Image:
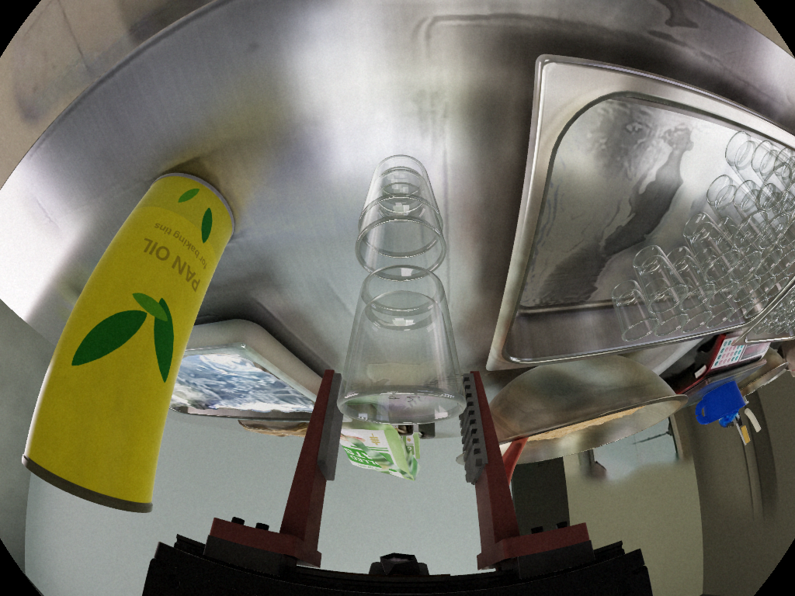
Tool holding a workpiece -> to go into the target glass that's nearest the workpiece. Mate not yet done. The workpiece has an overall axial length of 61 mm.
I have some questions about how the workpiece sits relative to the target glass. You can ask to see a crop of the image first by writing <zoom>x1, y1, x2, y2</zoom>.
<zoom>260, 150, 570, 460</zoom>
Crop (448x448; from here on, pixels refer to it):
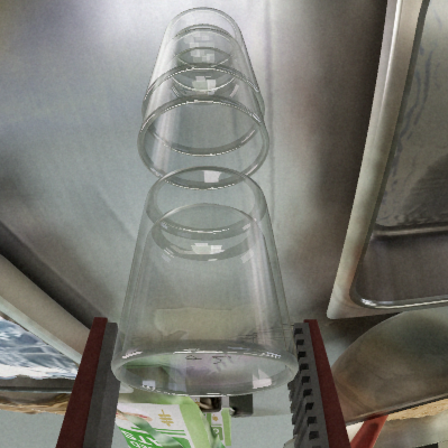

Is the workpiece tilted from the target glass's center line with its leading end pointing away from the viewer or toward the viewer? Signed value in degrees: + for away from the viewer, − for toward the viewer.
-1

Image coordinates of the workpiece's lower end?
(205, 201)

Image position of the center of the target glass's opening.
(203, 149)

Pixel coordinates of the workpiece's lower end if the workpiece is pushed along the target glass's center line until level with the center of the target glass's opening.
(205, 137)

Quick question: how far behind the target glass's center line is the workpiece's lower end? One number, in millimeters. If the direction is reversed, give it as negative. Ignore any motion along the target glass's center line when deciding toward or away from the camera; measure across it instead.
-6.9

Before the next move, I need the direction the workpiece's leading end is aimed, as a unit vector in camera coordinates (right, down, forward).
[0.01, -0.82, 0.57]

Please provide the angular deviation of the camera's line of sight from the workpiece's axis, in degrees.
54

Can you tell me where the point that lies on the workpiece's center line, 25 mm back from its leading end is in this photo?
(205, 267)

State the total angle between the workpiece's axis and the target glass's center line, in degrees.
1

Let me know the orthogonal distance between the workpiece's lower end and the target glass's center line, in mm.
7.0
